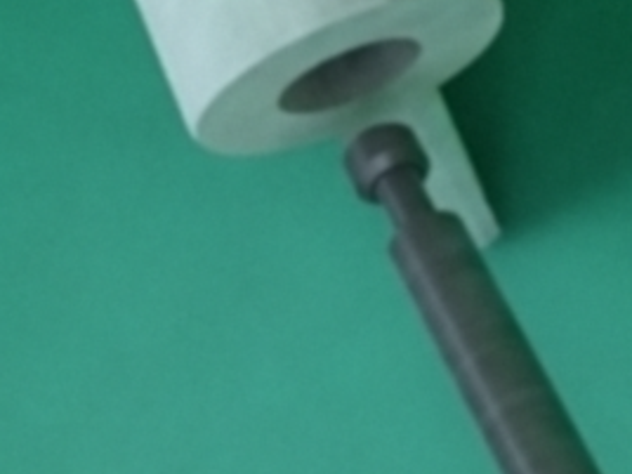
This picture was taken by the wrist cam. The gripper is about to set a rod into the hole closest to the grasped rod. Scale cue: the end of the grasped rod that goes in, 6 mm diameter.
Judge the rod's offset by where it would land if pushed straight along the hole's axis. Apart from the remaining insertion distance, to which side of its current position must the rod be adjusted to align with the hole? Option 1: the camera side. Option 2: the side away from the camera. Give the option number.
1
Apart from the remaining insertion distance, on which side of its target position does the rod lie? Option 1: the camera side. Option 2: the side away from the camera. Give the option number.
2
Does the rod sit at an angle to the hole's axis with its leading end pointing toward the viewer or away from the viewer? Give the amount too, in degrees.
away, 24 degrees
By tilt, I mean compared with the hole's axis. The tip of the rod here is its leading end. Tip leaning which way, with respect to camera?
Away from the camera.
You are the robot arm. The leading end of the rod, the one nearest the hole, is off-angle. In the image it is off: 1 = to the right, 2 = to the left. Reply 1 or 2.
2
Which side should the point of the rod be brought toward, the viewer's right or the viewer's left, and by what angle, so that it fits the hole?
The viewer's right, 4°
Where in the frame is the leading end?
[376, 145]
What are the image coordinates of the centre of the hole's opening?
[349, 76]
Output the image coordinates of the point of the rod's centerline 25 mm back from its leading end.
[506, 390]
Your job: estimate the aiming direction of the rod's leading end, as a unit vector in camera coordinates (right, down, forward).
[-0.35, -0.70, 0.63]
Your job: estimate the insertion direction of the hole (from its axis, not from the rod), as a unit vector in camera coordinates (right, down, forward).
[-0.38, -0.89, 0.26]
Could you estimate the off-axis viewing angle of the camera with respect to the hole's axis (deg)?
71 degrees
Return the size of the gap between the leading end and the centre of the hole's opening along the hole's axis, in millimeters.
3.3 mm
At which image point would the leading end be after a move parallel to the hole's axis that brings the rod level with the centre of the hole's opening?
[359, 106]
